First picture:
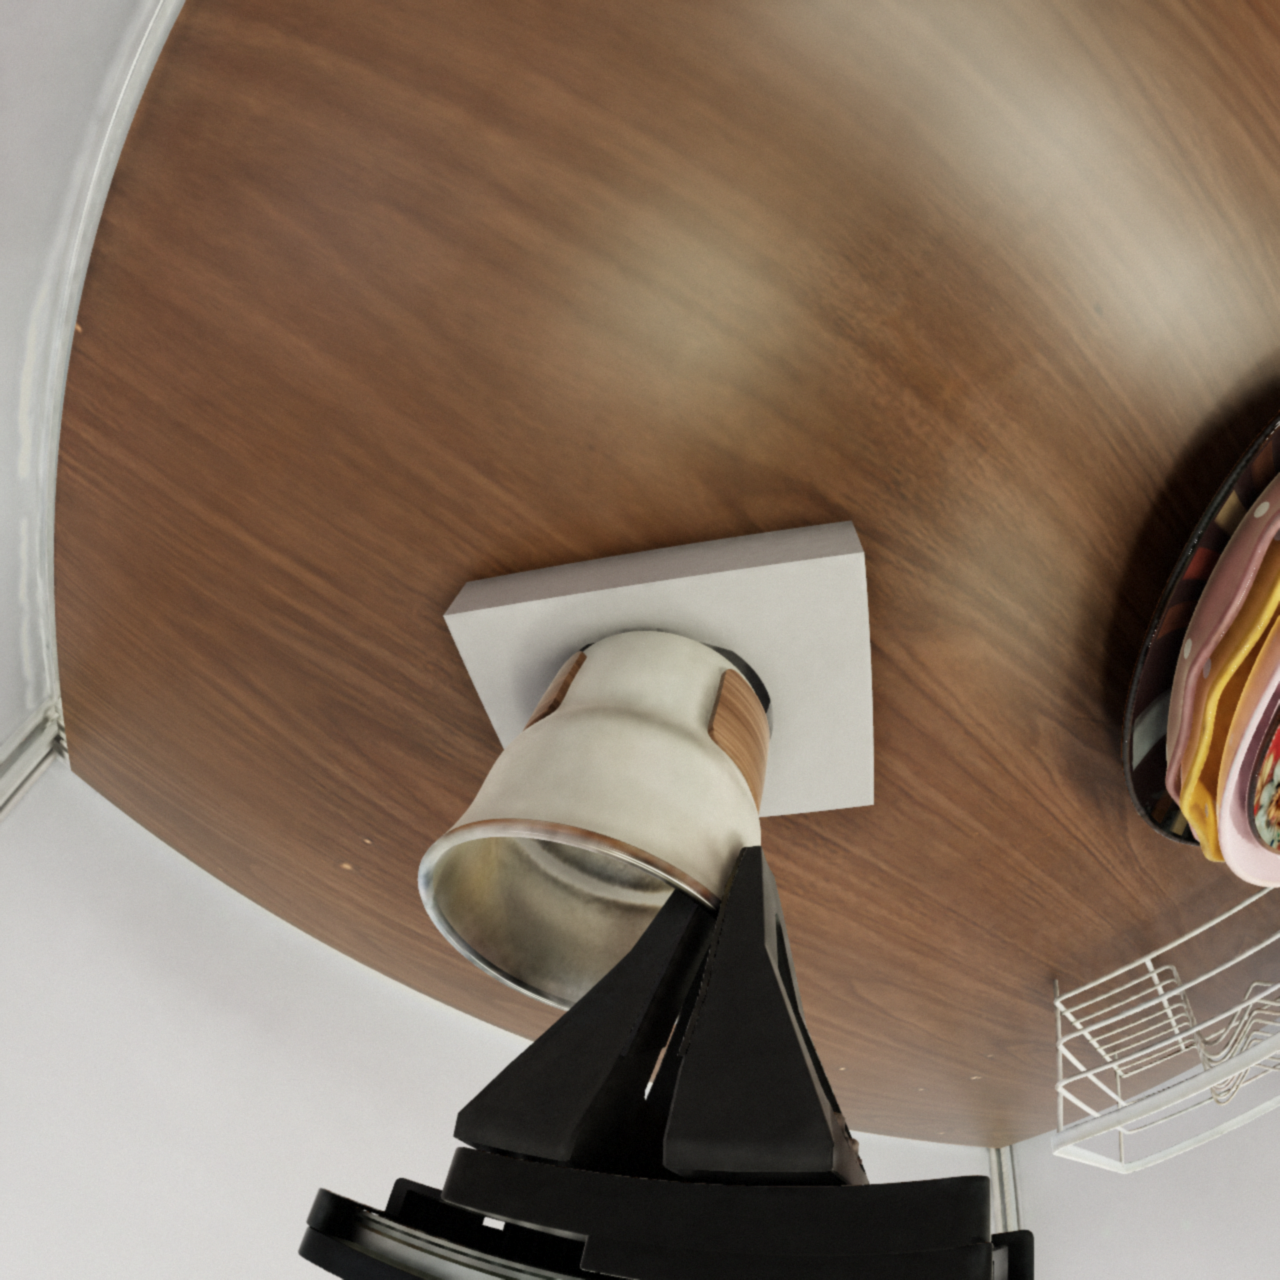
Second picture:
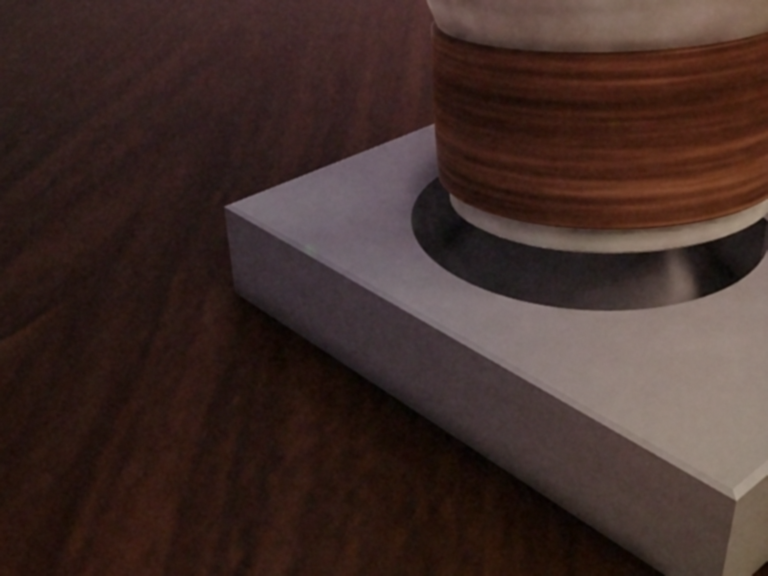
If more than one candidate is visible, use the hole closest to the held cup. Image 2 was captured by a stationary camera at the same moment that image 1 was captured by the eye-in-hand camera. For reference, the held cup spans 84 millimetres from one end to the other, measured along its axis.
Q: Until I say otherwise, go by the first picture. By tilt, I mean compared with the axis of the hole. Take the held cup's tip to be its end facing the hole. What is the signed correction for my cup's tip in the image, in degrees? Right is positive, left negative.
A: -7°

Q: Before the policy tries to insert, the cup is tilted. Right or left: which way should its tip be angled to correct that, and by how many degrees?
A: Left, 7 degrees

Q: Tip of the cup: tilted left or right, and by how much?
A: Right by 7°

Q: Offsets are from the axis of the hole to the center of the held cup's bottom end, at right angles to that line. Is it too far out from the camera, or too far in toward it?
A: Too far in toward the camera, 4.8 mm.

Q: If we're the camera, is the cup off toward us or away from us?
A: toward us
